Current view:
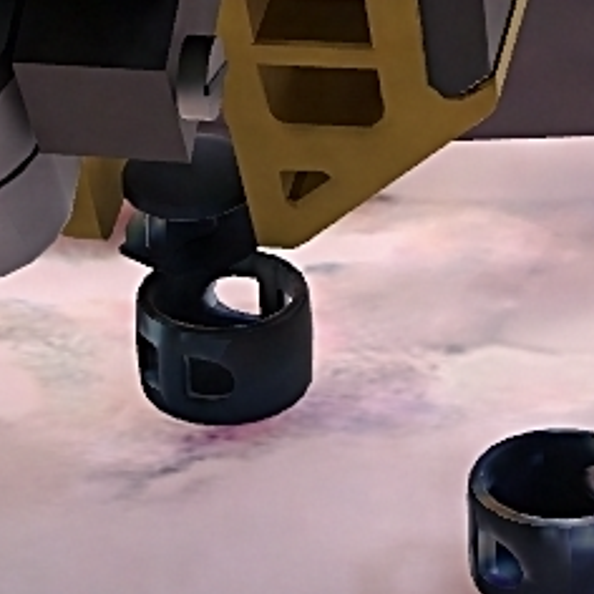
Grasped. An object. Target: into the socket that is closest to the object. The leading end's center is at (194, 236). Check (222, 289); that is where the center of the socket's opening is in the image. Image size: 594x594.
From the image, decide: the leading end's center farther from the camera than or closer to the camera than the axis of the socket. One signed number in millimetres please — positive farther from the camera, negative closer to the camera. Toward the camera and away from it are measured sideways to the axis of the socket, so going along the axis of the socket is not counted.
7
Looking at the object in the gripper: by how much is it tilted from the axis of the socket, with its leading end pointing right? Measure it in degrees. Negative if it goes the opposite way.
1
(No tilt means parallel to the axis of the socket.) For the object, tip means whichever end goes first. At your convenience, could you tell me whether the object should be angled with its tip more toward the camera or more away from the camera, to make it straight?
Toward
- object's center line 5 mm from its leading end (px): (191, 192)
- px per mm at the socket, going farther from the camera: 5.5
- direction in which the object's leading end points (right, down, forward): [0.06, 0.86, 0.50]
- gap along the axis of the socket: 1 mm
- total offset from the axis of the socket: 8 mm
